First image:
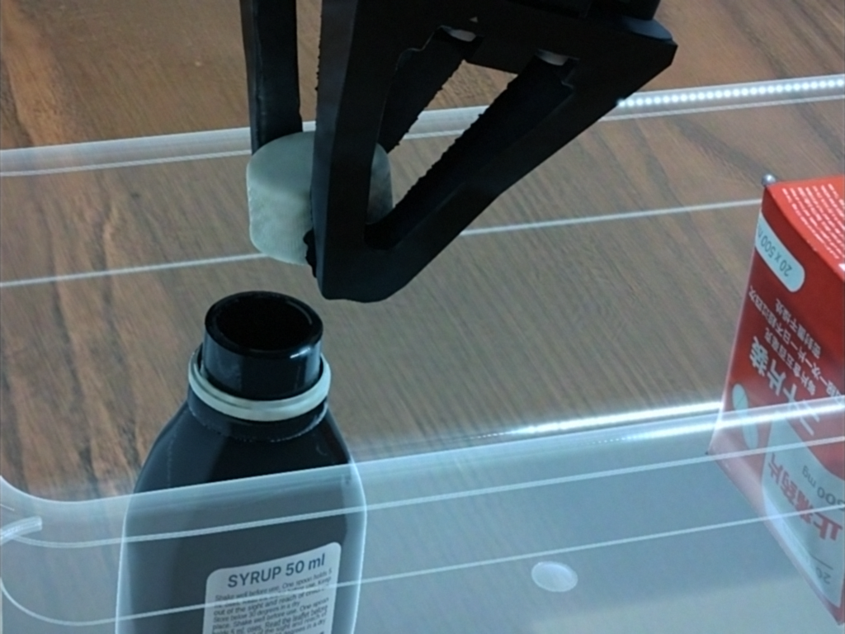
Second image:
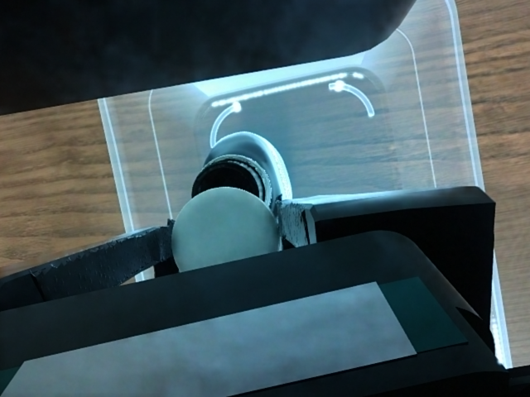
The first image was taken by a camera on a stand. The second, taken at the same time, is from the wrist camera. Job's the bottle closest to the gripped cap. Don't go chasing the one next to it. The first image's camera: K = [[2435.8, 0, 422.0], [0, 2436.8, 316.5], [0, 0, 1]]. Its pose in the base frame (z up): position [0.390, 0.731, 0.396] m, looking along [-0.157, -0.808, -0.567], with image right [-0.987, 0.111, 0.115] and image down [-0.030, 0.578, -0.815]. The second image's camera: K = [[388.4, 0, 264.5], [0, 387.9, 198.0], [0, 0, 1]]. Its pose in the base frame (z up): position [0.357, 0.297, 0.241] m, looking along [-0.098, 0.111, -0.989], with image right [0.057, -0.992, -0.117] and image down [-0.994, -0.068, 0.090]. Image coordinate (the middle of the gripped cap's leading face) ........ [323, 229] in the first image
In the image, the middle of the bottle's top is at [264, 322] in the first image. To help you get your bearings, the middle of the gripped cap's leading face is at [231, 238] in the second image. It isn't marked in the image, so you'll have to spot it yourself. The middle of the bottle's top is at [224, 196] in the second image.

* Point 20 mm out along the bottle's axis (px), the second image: [210, 201]
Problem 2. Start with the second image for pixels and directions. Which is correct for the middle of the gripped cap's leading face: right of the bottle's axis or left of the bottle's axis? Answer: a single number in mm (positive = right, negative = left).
6.0
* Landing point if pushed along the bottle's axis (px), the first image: [314, 305]
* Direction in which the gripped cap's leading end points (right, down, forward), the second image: [0.03, 0.06, 1.00]
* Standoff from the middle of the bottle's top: 18.7 mm
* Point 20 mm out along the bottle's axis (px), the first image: [272, 240]
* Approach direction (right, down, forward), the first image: [-0.12, 0.82, 0.57]
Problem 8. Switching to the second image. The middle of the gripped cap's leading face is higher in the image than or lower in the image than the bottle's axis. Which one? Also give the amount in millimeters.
Lower, 11.2 mm
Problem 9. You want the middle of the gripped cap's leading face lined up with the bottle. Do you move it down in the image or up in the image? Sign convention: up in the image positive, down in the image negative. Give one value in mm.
11.2
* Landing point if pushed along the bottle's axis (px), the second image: [241, 228]
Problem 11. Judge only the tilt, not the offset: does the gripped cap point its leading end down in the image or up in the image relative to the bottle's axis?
Down
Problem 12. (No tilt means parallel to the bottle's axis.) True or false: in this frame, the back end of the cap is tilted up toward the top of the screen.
True
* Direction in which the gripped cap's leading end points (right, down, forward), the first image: [0.05, 0.85, 0.52]
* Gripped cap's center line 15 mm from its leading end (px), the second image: [224, 240]
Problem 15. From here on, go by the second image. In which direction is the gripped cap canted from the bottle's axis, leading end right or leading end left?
Left
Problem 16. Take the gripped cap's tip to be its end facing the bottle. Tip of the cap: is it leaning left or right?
Left.
